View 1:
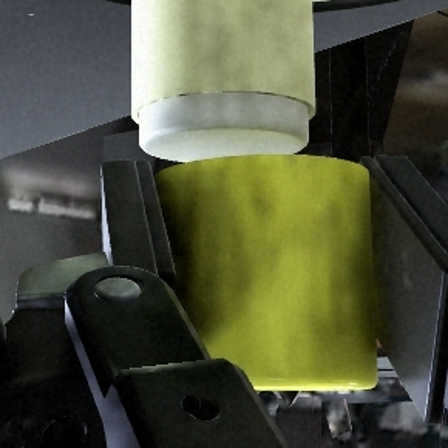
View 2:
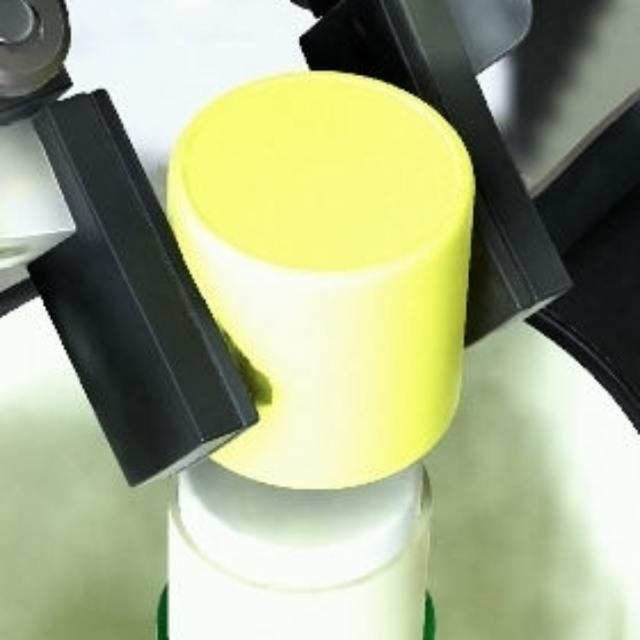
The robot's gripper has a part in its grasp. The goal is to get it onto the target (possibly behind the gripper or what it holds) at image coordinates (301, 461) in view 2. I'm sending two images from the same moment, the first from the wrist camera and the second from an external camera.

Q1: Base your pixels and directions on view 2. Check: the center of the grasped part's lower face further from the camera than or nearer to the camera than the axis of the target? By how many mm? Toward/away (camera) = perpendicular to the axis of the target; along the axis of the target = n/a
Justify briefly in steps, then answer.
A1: View 2: leading end at (312, 380), target at (301, 461)
View 1: leading end at (259, 176), target at (223, 148)
Let g be the gap along the axis, d the offset away from view 2's camera, and s the offset to the right in view 2
s ≈ 1.0 mm
In view 2 it looks 8.3 mm out along the axis: 0.67 g + 0.74 d = 8.3
In view 1 it looks 4.1 mm out along the axis: 0.97 g - 0.17 d + 0.15 s = 4.1
Solving: g = 5.2 mm, d = 6.5 mm
Final answer: 6.5 mm further
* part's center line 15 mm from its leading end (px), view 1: (262, 281)
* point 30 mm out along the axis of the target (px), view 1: (225, 353)
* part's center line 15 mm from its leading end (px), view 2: (317, 276)
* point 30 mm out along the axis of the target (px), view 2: (305, 254)
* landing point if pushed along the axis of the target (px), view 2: (311, 414)
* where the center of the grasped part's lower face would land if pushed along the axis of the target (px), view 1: (258, 141)
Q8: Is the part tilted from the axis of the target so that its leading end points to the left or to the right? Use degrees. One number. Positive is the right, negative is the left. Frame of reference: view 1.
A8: -1
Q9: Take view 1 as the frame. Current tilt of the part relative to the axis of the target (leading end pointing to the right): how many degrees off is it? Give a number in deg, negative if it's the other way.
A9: -1
